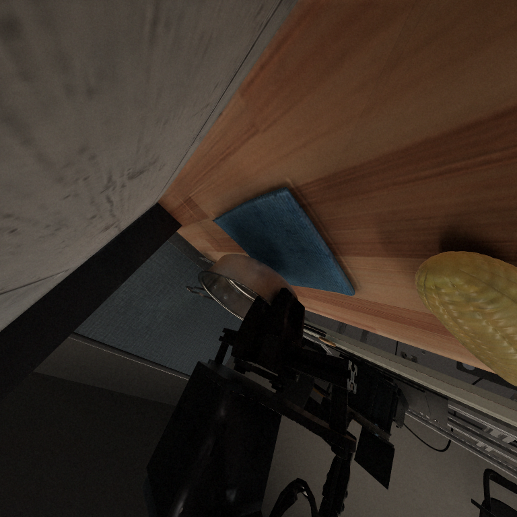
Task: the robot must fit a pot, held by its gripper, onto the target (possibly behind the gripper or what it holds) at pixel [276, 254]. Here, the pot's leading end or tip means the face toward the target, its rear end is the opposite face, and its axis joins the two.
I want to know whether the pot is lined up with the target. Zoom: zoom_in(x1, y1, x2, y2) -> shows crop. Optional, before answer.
zoom_in(160, 130, 390, 360)
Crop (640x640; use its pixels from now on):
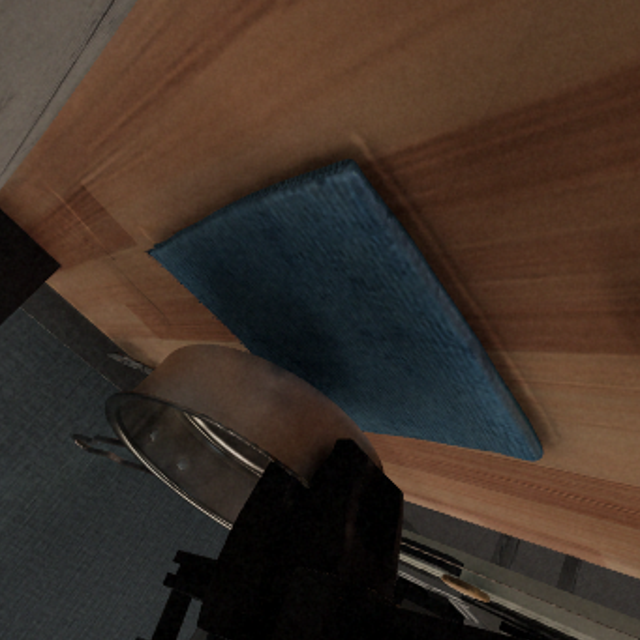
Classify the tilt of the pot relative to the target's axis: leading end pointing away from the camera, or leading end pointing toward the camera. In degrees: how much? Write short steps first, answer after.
If it were straight, the pot would be seen about 75° from end-on
It's seen about 66° from end-on
Its rear end leans 75 - 66 = 9° toward the camera, so its leading end points away from the camera
Answer: Away, 9 deg
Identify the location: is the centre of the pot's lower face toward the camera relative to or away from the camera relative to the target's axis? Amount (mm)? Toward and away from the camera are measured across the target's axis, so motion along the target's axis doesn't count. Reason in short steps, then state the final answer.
Leading end at (270, 427), target at (323, 345)
Gap along the axis ≈ 28.5 mm
Pushed straight on, it lands at (309, 368)
Its miss has a component of 26.3 px away from the camera
Scale that way ≈ 1.17 px/mm
Offset = 26.3 / 1.17 = 22.5 mm
Answer: Away, 22.5 mm
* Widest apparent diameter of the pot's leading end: 243 px
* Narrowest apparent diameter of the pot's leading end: 101 px
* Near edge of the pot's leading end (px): (304, 375)
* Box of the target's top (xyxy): [145, 145, 546, 463]
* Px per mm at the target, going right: 2.9
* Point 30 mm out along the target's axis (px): (277, 415)
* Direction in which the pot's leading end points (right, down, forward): [0.49, -0.70, 0.52]
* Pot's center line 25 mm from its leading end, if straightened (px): (232, 486)
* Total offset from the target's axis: 22.4 mm
